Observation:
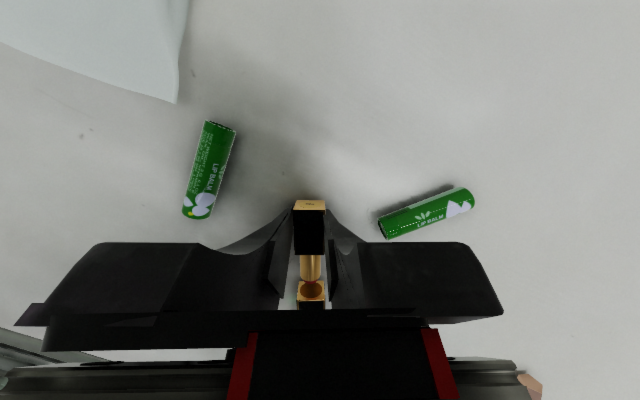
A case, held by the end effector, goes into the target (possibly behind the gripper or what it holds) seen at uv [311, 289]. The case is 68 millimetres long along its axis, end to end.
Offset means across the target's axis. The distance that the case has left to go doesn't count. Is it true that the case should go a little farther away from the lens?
No
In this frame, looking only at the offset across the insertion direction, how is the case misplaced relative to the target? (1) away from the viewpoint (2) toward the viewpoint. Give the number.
1
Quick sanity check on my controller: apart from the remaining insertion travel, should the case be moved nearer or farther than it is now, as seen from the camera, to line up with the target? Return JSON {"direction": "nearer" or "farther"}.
{"direction": "nearer"}
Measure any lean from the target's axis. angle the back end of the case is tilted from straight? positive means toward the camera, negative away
+2°
